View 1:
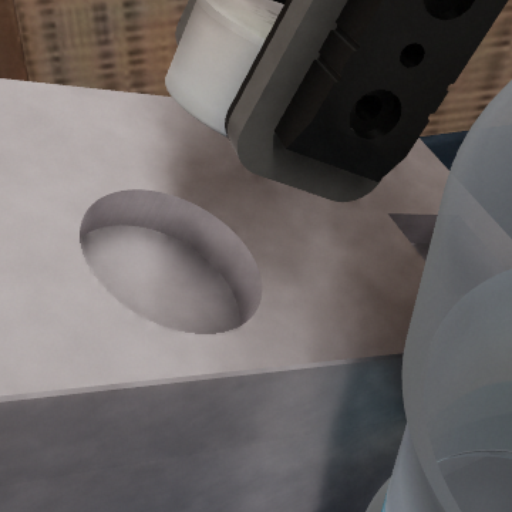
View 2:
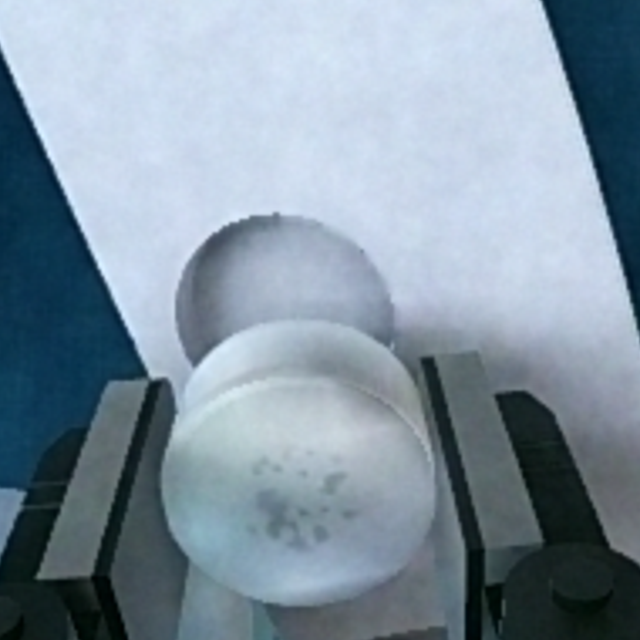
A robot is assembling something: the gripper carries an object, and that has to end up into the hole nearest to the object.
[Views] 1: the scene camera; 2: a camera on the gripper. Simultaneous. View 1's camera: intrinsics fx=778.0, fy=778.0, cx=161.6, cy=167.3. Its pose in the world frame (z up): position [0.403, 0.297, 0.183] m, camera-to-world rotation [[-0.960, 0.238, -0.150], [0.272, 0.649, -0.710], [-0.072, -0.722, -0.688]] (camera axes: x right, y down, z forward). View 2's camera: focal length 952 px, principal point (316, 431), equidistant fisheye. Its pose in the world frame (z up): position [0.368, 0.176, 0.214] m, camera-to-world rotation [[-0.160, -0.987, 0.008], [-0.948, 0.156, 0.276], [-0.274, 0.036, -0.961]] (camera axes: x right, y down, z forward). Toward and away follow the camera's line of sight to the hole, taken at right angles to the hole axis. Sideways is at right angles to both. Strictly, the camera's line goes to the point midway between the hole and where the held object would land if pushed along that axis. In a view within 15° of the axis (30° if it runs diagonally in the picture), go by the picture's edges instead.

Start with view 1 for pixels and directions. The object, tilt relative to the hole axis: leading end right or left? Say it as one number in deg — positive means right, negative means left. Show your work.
Leading end at (254, 114)
10 mm back along its center line: (280, 56)
If it were straight, that would be at (283, 61)
The difference has a component of 4.2 px left
At about 6.69 px/mm, that's 4.2 / 6.69 = 0.6 mm
Its rear end leans asin(0.6 / 10) = 3° that way, so its leading end points right
Answer: 3

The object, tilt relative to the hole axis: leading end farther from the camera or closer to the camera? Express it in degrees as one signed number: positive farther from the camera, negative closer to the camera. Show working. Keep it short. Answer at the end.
Leading end at (254, 114)
10 mm back along its center line: (280, 56)
If it were straight, that would be at (283, 61)
The difference has a component of 4.0 px farther from the camera
At about 2.57 px/mm, that's 4.0 / 2.57 = 1.6 mm
Its rear end leans asin(1.6 / 10) = 9° that way, so its leading end points closer to the camera
Answer: -9

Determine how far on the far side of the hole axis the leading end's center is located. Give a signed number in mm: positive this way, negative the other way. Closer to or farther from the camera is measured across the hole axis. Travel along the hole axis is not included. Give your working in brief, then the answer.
View 1: leading end at (254, 114), hole at (173, 255)
View 2: leading end at (301, 433), hole at (282, 322)
Let g be the gap along the axis, d the offset away from view 1's camera, and s the offset to the right in view 1
s ≈ 0.6 mm
In view 1 it looks 25.3 mm out along the axis: 0.78 g + 0.62 d = 25.3
In view 2 it looks 8.4 mm across the axis (right is positive): 0.99 d + 0.11 s = 8.4
Solving: g = 25.7 mm, d = 8.4 mm
Answer: 8.4
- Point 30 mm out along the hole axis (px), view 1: (251, 111)
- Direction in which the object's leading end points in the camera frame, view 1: [-0.35, 0.84, 0.41]
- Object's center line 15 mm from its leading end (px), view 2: (298, 501)
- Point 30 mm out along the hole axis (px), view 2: (229, 419)
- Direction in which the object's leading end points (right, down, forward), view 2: [0.01, -0.48, 0.88]
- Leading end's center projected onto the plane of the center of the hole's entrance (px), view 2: (334, 348)
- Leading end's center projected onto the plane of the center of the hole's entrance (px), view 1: (190, 230)

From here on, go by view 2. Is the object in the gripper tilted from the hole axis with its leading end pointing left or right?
Left

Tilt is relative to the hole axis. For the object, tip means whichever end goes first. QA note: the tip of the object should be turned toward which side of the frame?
Right

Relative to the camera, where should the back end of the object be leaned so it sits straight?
Away from the camera

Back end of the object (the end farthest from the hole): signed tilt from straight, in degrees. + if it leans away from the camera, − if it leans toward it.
-4°
